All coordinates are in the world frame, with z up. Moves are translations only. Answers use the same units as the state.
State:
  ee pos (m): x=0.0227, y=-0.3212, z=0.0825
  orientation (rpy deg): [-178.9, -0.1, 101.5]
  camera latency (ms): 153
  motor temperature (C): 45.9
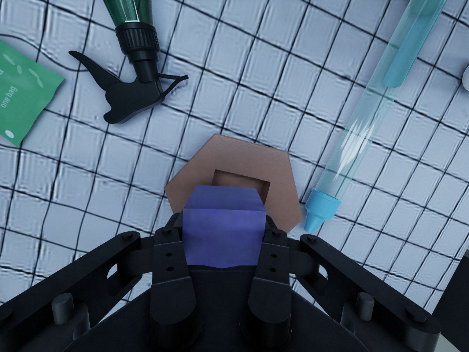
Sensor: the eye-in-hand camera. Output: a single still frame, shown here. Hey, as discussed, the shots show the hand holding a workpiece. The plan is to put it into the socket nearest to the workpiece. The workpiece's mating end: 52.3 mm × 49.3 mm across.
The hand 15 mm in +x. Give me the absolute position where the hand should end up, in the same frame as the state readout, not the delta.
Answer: x=0.0377, y=-0.3212, z=0.0825
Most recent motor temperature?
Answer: 45.9 C
